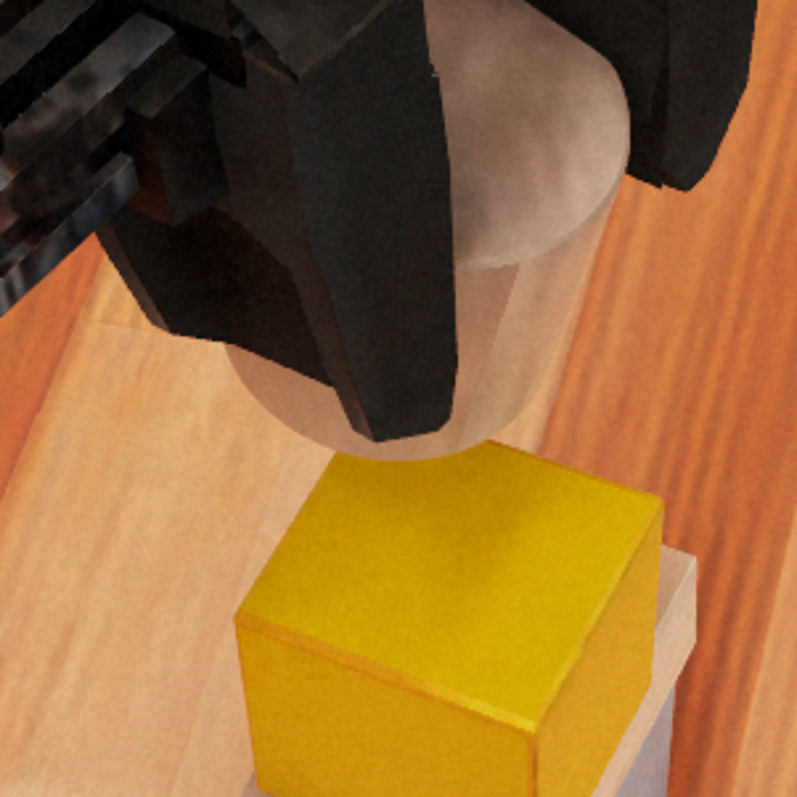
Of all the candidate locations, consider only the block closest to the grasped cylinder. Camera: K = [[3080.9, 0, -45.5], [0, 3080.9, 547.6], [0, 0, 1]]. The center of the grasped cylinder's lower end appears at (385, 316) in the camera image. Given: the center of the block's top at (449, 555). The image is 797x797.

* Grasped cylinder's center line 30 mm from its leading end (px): (443, 110)
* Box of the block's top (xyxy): [227, 391, 669, 735]
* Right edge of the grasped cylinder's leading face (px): (555, 324)
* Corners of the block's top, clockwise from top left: (368, 391), (669, 493), (537, 735), (227, 617)
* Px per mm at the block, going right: 11.4
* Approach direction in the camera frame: [0.14, 0.60, 0.79]
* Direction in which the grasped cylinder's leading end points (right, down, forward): [-0.03, 0.47, 0.88]
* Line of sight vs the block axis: 36.8°
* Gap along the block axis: 19.6 mm
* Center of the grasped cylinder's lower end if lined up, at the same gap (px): (445, 415)
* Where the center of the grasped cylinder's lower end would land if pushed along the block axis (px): (391, 458)
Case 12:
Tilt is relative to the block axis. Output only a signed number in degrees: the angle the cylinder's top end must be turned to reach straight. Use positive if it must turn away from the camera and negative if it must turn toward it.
9.0
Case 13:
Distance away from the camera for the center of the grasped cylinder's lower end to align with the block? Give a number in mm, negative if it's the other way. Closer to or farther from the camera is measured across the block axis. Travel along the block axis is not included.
-11.3
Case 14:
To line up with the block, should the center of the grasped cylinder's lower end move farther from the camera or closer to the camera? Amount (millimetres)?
Closer, 11.3 mm
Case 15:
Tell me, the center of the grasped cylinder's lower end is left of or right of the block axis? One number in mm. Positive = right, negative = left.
-4.8
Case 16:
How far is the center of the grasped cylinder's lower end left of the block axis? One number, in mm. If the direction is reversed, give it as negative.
4.8
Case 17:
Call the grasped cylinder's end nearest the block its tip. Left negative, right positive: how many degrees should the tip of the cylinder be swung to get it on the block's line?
10.1°
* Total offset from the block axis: 12.2 mm
